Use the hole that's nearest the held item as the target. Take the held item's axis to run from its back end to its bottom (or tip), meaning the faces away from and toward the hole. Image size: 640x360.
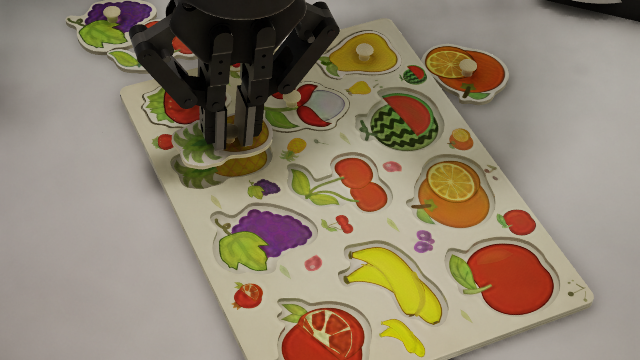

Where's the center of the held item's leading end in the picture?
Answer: x=223, y=139

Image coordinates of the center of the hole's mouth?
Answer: x=223, y=161

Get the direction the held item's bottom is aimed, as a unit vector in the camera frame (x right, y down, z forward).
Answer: [-0.13, 0.62, 0.78]

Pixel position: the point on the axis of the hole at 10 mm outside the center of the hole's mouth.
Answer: x=223, y=150

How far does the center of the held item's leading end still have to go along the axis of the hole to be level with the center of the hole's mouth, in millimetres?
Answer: 20.4 mm

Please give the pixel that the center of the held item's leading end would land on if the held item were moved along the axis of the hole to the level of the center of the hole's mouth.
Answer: x=224, y=160

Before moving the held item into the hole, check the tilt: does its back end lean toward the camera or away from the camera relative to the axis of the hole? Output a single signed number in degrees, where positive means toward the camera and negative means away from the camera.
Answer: +5

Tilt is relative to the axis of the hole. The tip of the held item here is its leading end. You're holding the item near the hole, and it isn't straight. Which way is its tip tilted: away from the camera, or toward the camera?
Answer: away

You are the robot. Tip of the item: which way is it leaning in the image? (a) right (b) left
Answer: b
